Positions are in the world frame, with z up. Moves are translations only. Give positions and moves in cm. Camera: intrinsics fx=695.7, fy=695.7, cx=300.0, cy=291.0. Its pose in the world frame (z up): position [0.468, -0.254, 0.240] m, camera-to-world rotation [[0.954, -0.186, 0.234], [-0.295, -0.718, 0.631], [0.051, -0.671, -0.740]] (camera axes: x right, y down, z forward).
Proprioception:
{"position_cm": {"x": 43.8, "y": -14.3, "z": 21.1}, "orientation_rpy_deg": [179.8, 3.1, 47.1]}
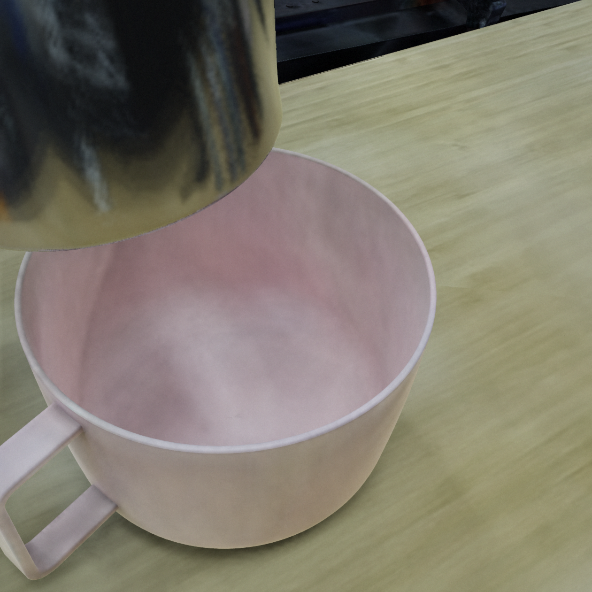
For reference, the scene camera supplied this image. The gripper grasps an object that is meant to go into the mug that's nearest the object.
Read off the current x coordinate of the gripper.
43.8 cm

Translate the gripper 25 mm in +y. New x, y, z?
{"x": 43.8, "y": -11.8, "z": 21.1}

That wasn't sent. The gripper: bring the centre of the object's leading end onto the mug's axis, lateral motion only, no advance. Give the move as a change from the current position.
{"x": 2.9, "y": 1.7, "z": 0.0}
